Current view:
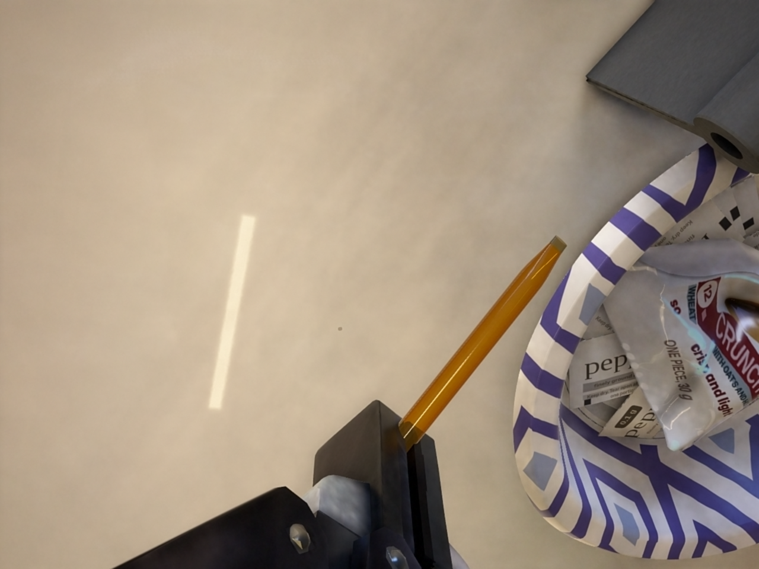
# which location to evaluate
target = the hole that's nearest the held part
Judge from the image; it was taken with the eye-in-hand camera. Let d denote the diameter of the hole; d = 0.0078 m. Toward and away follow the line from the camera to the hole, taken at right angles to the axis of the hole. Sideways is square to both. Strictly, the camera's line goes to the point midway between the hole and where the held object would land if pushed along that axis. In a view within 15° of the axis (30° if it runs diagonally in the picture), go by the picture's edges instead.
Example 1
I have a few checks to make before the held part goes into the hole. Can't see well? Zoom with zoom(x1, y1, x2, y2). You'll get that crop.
zoom(399, 40, 759, 400)
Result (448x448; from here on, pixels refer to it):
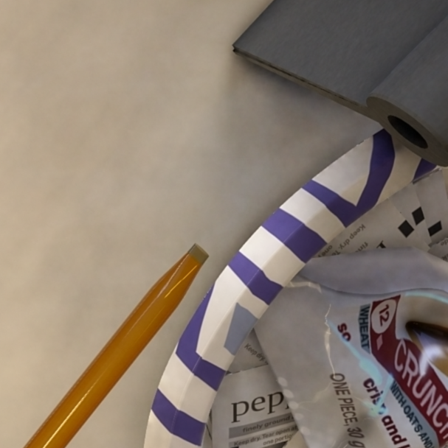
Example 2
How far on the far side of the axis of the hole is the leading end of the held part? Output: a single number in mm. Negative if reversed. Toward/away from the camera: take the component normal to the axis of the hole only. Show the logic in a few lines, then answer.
Leading end at (202, 249), hole at (407, 131)
Gap along the axis ≈ 34.6 mm
Pushed straight in, it lands at (357, 92)
Its miss has a component of 1.5 px further from the camera
Scale that way ≈ 1.69 px/mm
Offset = 1.5 / 1.69 = 0.9 mm
Final answer: 0.9
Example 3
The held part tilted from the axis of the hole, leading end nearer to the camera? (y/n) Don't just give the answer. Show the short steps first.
If it were straight, the held part would be seen about 89° from end-on
It's seen about 78° from end-on
Its back end leans 89 - 78 = 11° nearer to the camera, so its leading end points further from the camera
Final answer: no
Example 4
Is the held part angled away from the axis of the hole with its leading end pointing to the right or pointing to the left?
left
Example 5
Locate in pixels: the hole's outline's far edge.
(402, 135)
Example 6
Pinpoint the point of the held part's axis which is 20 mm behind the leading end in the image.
(128, 342)
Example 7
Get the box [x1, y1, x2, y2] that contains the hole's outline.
[387, 115, 427, 148]
